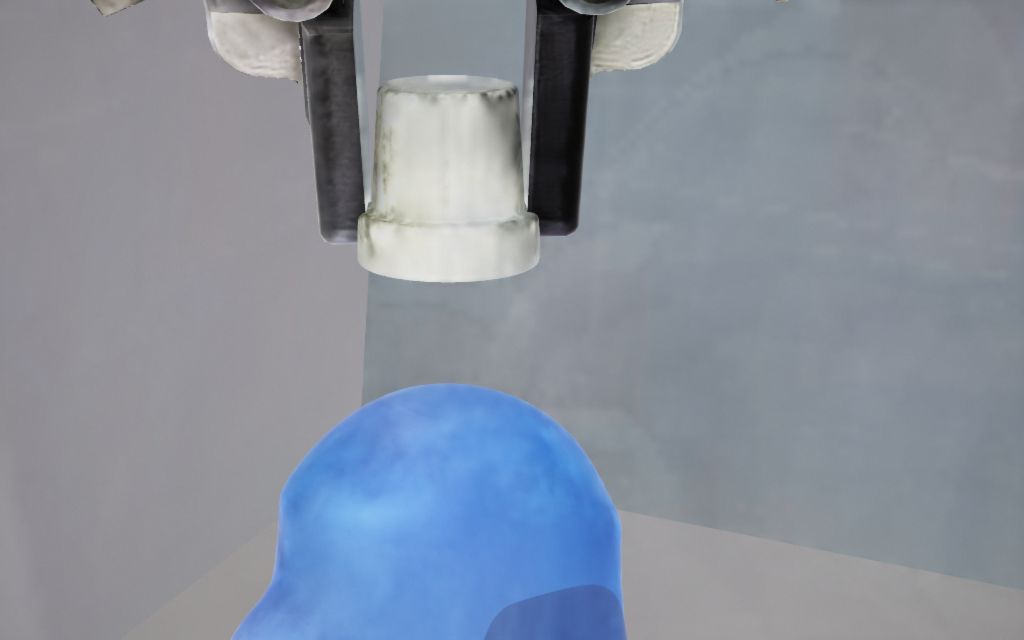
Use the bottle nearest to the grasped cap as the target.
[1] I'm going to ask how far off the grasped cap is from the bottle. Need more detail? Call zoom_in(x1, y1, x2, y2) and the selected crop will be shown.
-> zoom_in(230, 0, 710, 480)
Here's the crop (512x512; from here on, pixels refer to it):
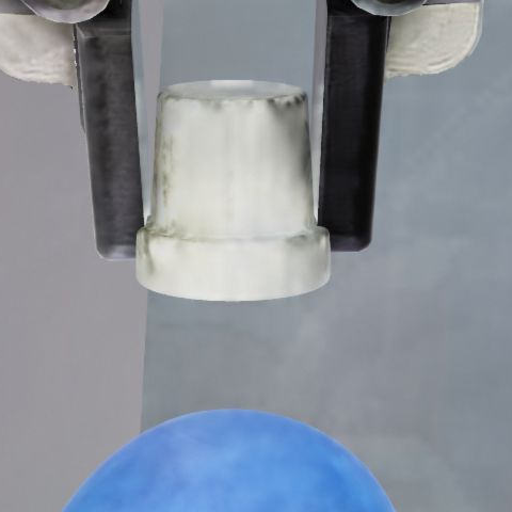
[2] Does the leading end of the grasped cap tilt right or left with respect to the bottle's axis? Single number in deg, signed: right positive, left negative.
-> +3
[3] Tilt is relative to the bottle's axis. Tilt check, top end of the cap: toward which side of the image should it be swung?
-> Right
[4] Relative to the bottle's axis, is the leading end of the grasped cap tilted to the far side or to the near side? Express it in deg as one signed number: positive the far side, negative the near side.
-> -1
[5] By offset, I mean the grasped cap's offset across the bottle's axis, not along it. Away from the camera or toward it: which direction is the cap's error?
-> Toward the camera.
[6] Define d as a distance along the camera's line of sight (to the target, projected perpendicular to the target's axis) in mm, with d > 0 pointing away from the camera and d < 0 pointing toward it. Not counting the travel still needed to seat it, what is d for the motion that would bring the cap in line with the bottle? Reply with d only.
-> 7.1
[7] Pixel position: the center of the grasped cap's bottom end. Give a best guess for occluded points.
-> [233, 278]
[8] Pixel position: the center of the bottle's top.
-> [230, 419]
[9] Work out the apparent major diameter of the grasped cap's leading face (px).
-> 193
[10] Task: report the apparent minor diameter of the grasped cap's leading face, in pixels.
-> 45
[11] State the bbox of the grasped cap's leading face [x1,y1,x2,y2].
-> [136, 256, 329, 302]
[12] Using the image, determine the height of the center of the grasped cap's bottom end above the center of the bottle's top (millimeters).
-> 21.8
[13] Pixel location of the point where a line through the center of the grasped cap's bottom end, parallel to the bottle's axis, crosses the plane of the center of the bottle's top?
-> [223, 435]
